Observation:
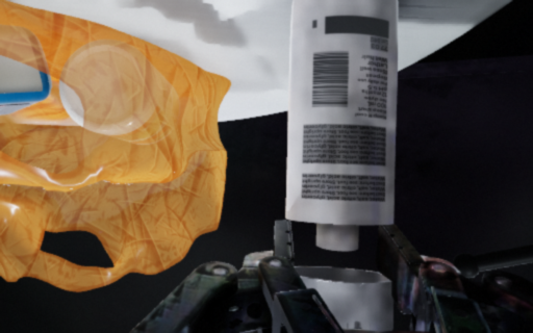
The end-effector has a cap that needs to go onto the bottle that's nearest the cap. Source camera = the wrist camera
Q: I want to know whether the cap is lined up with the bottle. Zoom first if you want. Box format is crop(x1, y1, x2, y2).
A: crop(280, 183, 430, 333)
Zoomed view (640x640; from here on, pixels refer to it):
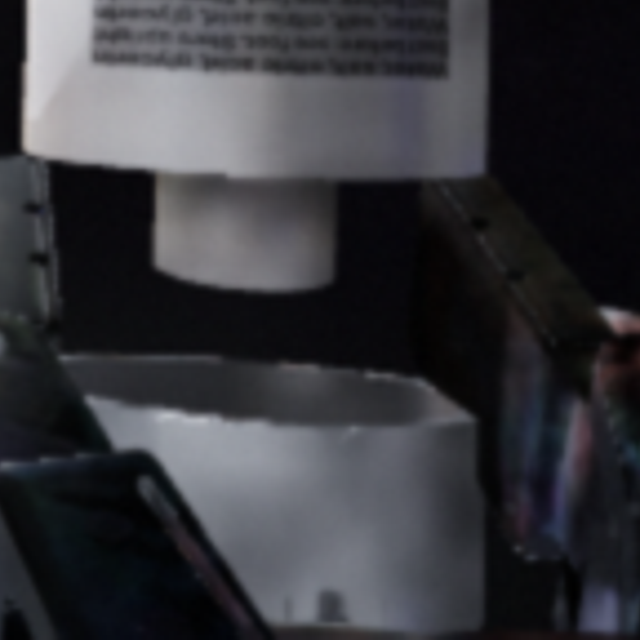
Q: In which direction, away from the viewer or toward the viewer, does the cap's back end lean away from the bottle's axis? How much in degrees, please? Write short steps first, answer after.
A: Leading end at (243,385)
10 mm back along its center line: (240,486)
If it were straight, that would be at (241,485)
The difference has a component of 1.8 px toward the viewer
At about 3.2 px/mm, that's 1.8 / 3.2 = 0.6 mm
Its back end leans asin(0.6 / 10) = 3° that way, so its leading end points away from the viewer
=> 3 deg toward
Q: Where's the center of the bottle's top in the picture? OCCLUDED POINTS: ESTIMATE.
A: (243,272)
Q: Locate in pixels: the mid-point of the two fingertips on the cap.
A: (223,244)
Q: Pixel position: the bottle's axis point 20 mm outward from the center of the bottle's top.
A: (238,470)
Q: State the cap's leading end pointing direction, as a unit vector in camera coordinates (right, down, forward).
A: [0.05, -0.99, 0.09]
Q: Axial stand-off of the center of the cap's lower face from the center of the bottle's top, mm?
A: 11.2 mm
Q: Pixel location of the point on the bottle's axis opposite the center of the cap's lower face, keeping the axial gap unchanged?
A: (240,383)
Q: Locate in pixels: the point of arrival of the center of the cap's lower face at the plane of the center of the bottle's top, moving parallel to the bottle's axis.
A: (246,273)
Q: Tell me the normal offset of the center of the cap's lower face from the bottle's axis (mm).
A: 0.7
